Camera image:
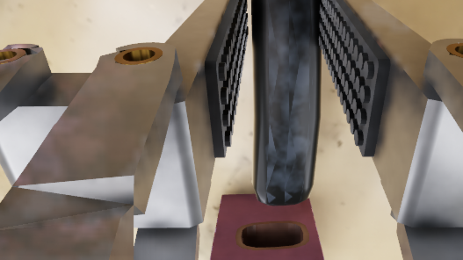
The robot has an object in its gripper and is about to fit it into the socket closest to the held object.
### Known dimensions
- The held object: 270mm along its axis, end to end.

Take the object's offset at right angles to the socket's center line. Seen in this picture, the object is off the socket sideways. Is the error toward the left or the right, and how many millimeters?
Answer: Toward the right, 4.6 mm
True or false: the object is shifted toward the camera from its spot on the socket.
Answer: False
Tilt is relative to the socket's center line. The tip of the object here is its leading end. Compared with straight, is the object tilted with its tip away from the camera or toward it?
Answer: It's tilted with its tip away from the camera.
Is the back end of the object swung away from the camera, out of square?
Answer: No
